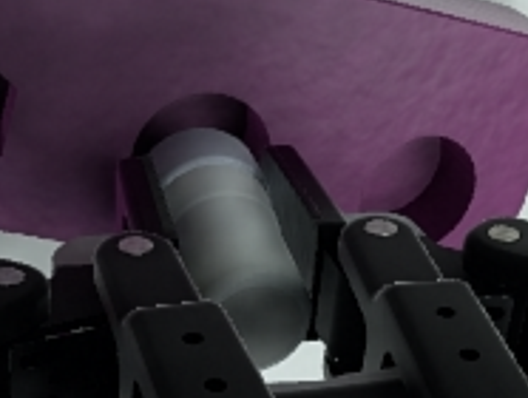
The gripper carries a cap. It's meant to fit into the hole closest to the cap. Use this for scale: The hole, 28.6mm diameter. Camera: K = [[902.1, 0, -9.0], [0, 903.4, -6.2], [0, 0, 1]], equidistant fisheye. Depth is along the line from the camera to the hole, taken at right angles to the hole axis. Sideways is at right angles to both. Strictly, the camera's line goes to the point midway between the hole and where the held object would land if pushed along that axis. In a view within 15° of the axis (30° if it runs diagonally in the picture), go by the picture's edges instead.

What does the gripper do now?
Swing the cap's back end 3 degrees further from the camera, pivoting on its leading end. Shift the cap 3 mm to the right and 4 mm nearer to the camera. Then guide it straight in.
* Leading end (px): (196, 185)
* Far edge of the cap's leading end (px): (218, 234)
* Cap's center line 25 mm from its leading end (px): (220, 245)
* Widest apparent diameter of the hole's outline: 144 px
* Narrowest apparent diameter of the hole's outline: 125 px
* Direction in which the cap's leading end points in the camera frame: [0.03, -0.22, 0.97]
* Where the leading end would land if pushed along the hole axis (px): (195, 183)
